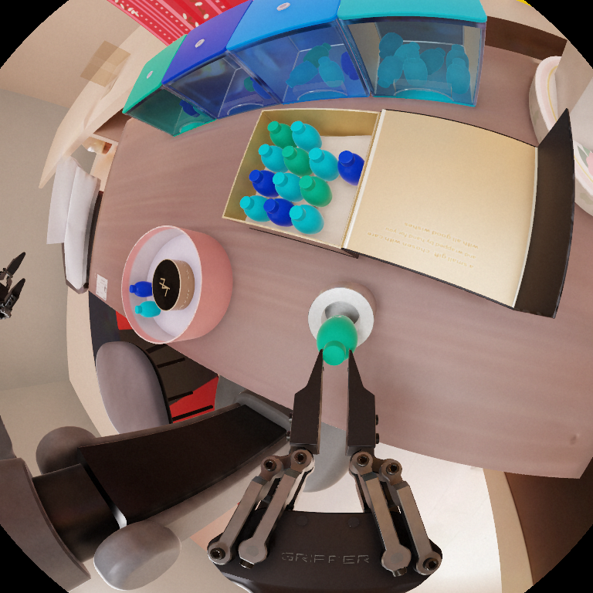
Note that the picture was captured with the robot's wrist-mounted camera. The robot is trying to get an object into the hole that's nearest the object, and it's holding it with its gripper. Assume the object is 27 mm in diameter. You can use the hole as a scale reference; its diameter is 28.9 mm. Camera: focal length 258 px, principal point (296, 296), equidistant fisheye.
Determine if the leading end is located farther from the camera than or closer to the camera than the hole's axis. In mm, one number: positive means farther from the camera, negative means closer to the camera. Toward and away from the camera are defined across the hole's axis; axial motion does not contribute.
5

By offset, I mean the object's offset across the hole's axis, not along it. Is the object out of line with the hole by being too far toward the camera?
No
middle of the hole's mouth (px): (340, 320)
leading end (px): (339, 329)
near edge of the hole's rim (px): (344, 301)
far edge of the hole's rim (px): (336, 338)
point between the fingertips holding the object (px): (334, 349)
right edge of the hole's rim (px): (360, 324)
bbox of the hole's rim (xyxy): [320, 301, 360, 339]
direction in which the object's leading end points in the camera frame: [0.23, -0.25, 0.94]
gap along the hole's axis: 7 mm
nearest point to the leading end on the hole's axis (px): (340, 323)
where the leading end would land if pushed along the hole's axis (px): (339, 326)
